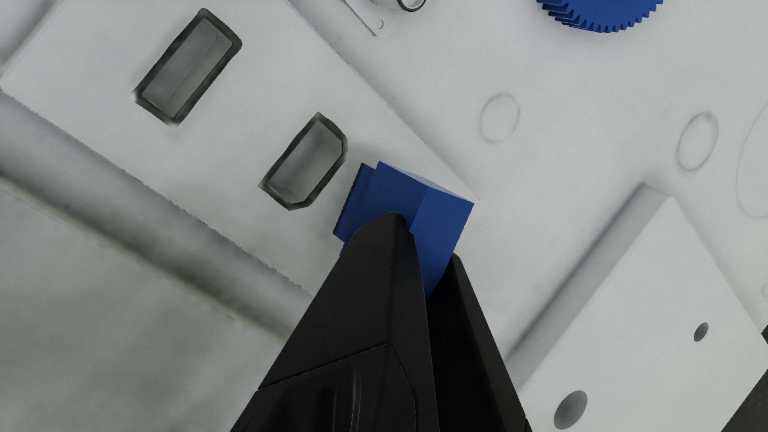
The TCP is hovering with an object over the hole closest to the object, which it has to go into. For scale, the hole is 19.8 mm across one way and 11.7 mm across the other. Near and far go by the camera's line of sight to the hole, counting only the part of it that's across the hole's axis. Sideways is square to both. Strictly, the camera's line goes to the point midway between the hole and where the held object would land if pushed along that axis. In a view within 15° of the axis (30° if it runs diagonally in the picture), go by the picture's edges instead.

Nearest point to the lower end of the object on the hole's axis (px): (354, 197)
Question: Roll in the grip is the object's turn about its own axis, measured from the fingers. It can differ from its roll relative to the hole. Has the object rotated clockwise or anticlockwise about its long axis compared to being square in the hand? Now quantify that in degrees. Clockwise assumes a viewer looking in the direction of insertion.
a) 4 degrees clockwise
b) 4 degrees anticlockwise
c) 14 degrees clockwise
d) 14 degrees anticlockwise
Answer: d
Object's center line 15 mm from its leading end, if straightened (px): (397, 228)
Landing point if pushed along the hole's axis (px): (315, 170)
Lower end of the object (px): (361, 202)
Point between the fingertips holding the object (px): (401, 239)
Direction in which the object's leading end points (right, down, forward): [-0.51, -0.33, 0.79]
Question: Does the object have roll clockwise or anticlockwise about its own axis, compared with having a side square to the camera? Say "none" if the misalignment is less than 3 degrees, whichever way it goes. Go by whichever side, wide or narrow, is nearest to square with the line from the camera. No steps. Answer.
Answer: Anticlockwise
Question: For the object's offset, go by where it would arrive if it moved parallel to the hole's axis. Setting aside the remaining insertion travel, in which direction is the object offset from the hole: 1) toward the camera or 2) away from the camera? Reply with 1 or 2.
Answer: 2
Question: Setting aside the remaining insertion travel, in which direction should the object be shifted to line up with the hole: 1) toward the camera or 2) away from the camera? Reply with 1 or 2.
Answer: 1
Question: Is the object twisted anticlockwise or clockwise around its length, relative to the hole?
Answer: Anticlockwise
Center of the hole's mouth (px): (308, 165)
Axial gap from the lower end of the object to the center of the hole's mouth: 23 mm
